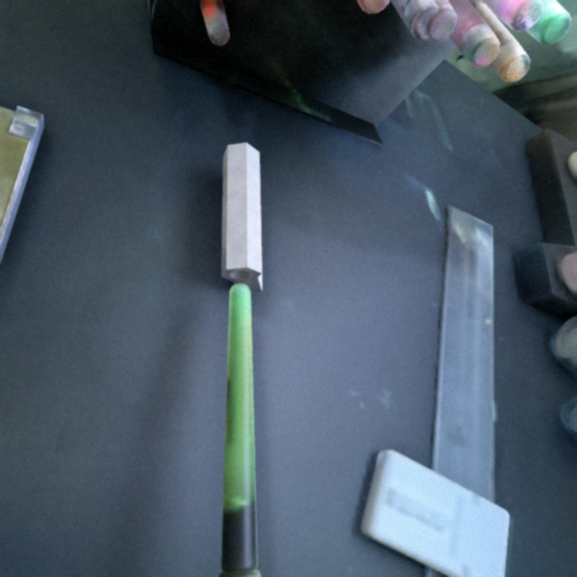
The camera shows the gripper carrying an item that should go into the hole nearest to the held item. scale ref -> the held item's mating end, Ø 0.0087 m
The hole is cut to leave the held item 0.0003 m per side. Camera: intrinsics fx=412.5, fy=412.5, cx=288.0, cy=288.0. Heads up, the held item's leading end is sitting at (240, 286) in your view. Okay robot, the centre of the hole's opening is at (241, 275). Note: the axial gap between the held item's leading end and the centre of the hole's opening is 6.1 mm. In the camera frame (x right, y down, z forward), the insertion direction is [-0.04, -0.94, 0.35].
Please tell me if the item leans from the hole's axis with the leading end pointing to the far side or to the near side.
far side
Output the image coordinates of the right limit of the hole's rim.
(253, 275)
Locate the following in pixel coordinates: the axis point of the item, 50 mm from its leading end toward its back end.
(239, 419)
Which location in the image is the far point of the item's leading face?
(240, 291)
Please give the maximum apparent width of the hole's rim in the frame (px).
24 px
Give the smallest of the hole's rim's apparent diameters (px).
9 px
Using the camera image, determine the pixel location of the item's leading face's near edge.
(240, 281)
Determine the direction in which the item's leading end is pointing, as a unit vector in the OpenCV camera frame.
[-0.06, -0.86, 0.51]
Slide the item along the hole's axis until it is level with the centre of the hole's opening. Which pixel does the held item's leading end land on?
(240, 272)
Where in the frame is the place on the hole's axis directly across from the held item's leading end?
(241, 289)
